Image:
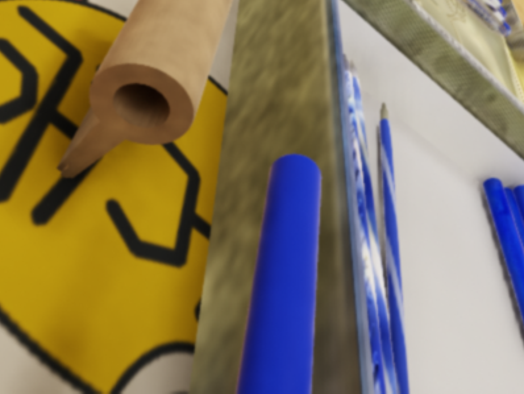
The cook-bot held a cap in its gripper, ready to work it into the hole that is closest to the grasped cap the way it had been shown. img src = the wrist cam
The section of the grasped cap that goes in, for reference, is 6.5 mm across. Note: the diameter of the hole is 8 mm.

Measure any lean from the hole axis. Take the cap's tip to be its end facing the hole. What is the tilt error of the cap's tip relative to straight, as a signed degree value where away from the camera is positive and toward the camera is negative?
+4°

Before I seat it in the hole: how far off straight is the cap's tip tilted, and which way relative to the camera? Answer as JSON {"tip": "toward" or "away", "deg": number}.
{"tip": "away", "deg": 4}

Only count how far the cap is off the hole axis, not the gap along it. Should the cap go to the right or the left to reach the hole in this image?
The left
